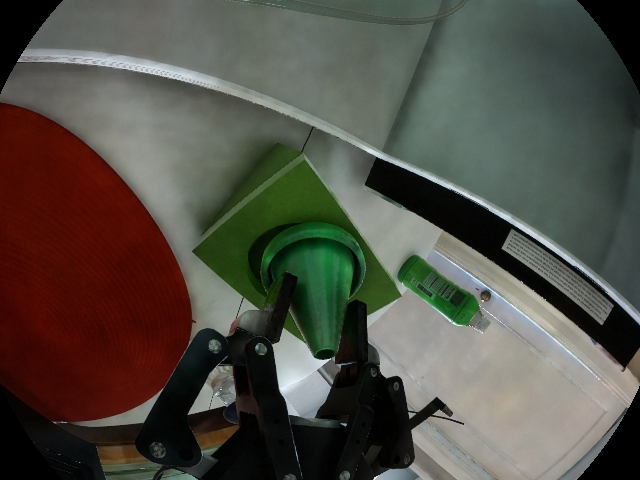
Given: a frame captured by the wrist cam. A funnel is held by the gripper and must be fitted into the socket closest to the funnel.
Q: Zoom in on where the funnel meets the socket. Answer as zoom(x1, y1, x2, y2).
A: zoom(200, 150, 440, 390)
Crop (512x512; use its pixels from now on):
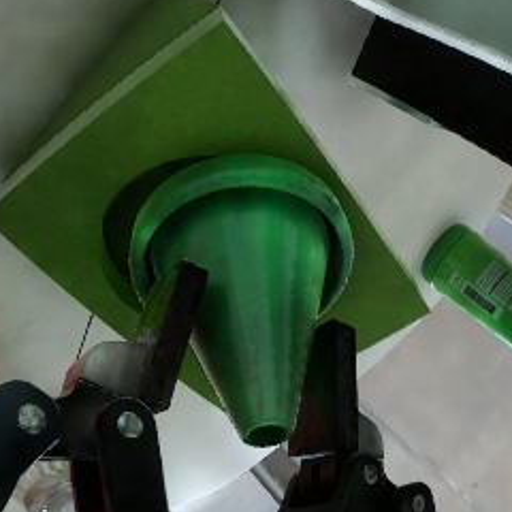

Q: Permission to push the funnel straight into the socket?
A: Not yet. Shift the funnel 11.2 mm left and 0.9 mm away from the camera. Then slide it straight in.

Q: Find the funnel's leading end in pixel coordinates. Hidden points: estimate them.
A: (240, 250)

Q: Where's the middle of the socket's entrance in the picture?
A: (206, 254)

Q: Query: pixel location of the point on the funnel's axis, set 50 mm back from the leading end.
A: (258, 371)

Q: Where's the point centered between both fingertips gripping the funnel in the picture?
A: (256, 301)

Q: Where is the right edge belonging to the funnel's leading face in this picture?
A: (346, 240)

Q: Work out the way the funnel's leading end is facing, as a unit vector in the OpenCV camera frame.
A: [-0.11, -0.51, 0.85]

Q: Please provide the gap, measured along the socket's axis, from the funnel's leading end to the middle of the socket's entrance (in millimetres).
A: 0.6 mm

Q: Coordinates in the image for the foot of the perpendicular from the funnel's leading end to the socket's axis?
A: (206, 255)

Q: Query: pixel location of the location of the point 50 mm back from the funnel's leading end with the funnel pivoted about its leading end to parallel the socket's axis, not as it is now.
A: (257, 370)

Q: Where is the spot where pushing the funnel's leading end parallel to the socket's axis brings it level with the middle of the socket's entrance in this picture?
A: (240, 249)

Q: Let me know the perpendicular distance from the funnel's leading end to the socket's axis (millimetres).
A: 11.2 mm
